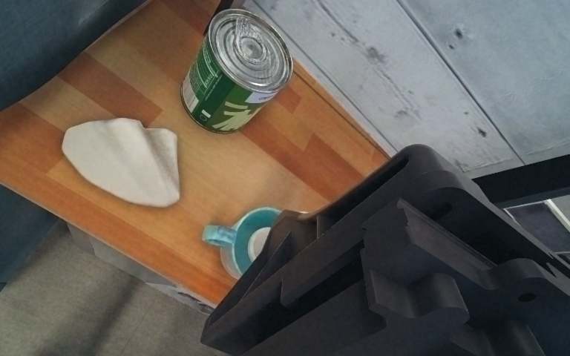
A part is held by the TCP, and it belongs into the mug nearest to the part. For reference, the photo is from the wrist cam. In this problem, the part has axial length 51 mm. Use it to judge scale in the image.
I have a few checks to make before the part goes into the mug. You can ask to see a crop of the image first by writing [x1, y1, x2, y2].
[210, 170, 350, 310]
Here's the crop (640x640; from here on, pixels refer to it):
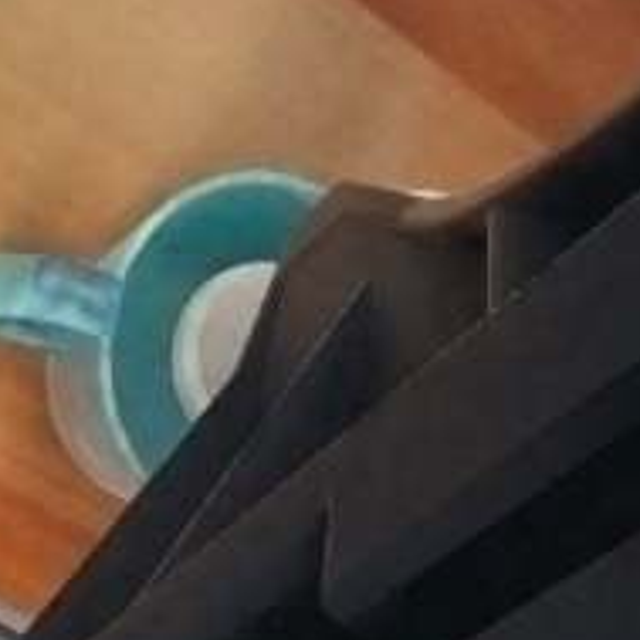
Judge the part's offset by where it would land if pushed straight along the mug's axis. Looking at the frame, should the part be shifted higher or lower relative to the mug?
Higher
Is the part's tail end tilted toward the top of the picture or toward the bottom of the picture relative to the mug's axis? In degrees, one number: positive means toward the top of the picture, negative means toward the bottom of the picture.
3
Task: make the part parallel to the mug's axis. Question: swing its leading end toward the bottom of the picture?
No
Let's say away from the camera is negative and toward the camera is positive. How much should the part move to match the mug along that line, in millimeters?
-5.0 mm
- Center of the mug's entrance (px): x=273, y=352
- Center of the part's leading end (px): x=258, y=361
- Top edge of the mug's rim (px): x=248, y=180
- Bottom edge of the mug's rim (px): x=300, y=533
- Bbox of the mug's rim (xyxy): [111, 180, 414, 536]
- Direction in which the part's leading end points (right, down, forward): [-0.49, 0.33, 0.80]
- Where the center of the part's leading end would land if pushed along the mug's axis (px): x=247, y=363
